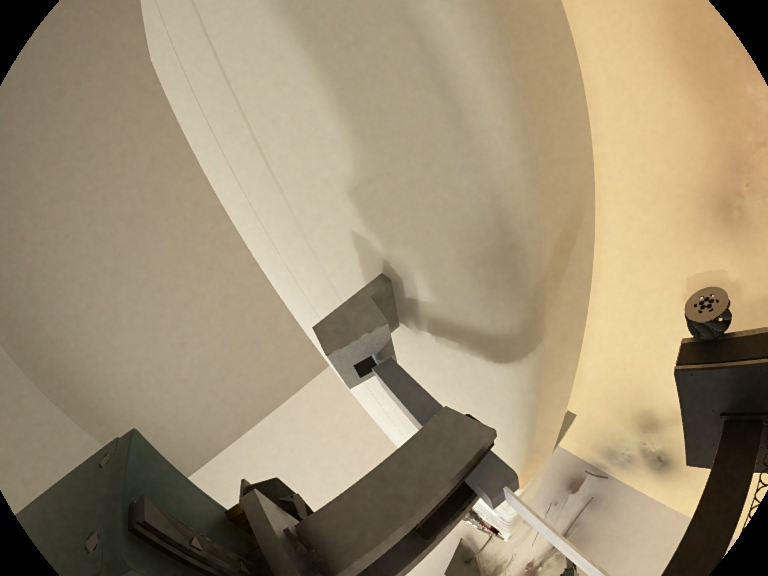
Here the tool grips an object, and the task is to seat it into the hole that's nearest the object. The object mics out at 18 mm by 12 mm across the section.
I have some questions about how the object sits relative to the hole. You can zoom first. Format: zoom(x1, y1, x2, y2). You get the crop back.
zoom(320, 340, 450, 470)
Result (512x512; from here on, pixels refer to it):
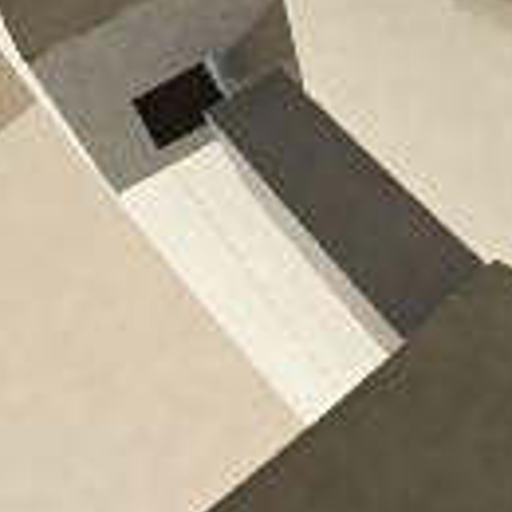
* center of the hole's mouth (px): [184, 105]
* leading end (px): [253, 120]
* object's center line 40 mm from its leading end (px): [396, 273]
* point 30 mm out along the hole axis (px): [291, 279]
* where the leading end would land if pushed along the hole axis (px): [235, 92]
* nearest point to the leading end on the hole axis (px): [201, 134]
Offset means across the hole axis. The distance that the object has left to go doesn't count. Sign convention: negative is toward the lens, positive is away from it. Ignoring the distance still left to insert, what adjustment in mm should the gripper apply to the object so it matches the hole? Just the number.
-5.1
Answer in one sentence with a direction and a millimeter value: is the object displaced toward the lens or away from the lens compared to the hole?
It is displaced 5.1 mm away from the lens.
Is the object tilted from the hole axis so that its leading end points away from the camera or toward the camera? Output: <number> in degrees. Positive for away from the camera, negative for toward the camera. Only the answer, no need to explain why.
+28
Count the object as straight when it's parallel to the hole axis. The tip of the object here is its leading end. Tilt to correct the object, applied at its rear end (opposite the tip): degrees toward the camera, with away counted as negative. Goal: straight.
-28°
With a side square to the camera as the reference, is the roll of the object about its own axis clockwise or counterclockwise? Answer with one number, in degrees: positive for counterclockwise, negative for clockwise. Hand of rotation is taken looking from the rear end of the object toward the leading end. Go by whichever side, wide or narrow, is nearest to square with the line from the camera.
-11
